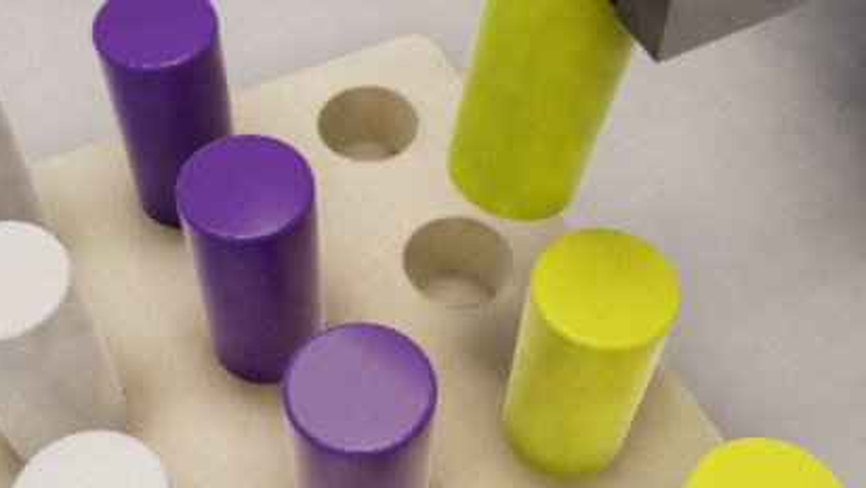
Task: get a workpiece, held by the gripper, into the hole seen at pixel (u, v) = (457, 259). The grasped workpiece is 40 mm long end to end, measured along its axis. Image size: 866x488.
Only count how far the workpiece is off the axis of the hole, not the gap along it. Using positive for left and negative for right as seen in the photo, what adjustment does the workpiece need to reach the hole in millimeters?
+5.0 mm

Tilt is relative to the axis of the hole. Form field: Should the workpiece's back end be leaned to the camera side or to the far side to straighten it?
The back end should be leaned 5° to the camera side.

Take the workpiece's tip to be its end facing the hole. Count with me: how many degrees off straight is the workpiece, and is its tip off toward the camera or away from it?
5 degrees, toward the camera.

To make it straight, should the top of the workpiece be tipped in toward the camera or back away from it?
It should be tipped 5 degrees in toward the camera.

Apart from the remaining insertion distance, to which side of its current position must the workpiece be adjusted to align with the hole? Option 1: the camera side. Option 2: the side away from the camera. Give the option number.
2

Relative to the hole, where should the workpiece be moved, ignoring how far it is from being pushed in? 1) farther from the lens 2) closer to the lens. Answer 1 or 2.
1

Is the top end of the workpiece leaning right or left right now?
Right

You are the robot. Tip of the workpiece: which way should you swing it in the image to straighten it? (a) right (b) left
a

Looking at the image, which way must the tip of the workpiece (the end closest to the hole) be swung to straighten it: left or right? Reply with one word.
right
